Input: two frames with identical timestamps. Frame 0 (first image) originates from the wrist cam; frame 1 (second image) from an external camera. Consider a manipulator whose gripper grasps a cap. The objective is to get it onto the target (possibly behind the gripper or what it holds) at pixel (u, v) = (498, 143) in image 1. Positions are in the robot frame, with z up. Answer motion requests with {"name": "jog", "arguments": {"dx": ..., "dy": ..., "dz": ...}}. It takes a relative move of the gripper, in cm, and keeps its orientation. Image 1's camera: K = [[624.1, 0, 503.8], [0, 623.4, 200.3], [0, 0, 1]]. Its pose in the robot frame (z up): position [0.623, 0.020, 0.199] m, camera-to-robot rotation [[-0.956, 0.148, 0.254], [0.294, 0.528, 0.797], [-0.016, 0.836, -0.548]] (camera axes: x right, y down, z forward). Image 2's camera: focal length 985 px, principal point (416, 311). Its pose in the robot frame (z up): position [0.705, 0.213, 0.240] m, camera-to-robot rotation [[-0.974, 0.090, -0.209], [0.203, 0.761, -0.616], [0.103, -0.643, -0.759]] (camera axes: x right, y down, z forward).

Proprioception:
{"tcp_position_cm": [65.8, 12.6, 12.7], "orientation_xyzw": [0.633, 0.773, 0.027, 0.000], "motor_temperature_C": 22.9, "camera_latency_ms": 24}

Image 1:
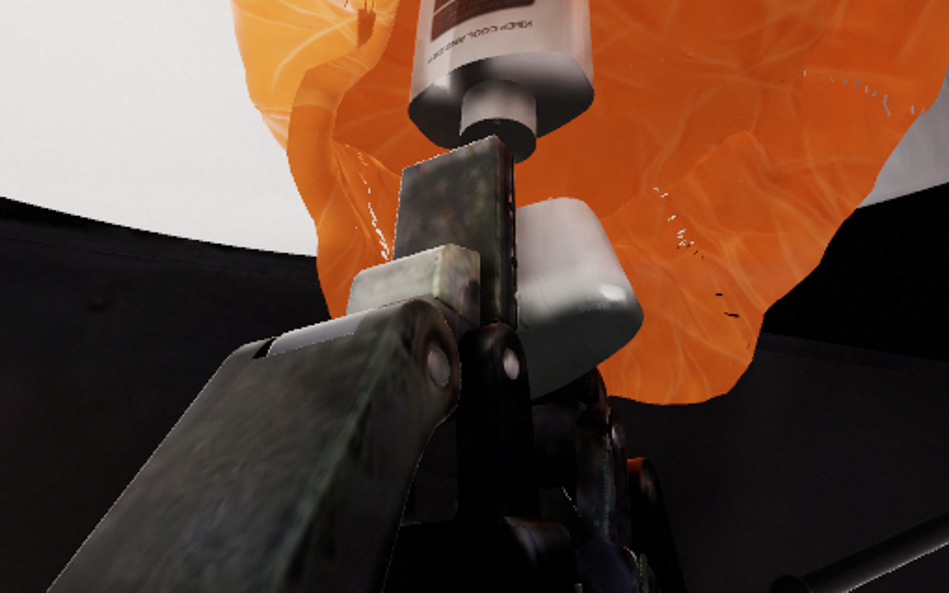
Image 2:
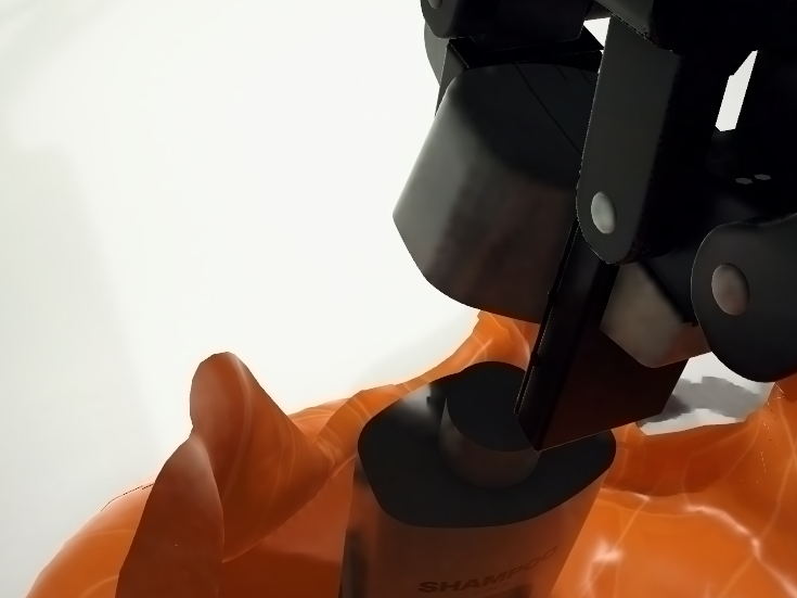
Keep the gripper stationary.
{"name": "jog", "arguments": {"dx": 0.0, "dy": 0.0, "dz": 0.0}}
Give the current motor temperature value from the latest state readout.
22.9 C
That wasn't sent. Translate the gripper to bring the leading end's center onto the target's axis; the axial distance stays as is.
{"name": "jog", "arguments": {"dx": 0.1, "dy": 0.2, "dz": 0.0}}
